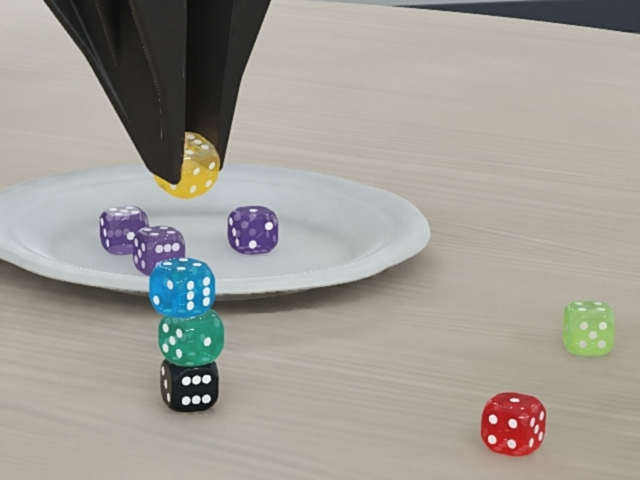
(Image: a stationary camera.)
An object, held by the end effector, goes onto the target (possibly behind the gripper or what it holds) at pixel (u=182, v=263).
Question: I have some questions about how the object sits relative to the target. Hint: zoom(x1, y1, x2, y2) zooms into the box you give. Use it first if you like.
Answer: zoom(50, 70, 280, 300)
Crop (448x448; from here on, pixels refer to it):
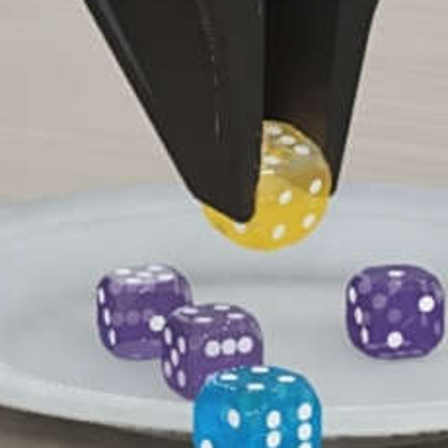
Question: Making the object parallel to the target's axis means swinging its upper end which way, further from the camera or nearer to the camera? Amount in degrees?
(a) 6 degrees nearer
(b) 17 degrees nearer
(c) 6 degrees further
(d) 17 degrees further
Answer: d
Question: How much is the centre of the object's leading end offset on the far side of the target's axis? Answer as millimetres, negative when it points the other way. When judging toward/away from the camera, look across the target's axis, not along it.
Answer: 10.8
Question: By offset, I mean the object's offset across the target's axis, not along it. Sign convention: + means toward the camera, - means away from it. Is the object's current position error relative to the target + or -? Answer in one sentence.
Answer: The error is -.
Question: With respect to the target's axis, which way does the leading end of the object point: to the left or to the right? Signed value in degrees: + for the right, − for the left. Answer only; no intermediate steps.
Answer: -8
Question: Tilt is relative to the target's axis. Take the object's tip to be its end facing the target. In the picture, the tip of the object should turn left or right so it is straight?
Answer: right
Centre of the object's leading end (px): (257, 226)
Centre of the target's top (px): (258, 377)
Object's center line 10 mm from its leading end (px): (268, 168)
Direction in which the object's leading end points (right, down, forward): [-0.19, 0.82, 0.54]
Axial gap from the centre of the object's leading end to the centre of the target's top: 19.8 mm
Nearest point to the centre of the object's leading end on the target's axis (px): (259, 245)
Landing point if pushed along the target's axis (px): (255, 356)
